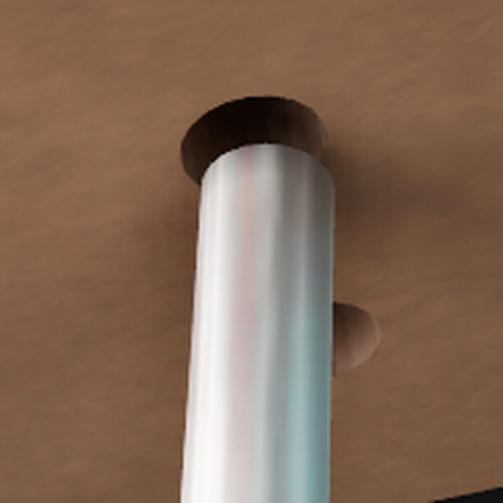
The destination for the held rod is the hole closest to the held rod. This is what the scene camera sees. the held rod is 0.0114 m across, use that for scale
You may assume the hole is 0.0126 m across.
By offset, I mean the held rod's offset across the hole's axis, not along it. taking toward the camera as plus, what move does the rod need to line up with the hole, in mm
+4 mm
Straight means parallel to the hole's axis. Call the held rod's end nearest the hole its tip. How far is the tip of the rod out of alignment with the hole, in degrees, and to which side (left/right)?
9 degrees, right
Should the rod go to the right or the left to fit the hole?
It should go to the left.
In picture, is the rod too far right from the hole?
Yes
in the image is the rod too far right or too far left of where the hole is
too far right
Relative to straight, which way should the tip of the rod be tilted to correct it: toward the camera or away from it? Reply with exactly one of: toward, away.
toward
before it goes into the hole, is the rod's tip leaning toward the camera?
no
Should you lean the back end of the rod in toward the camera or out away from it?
away
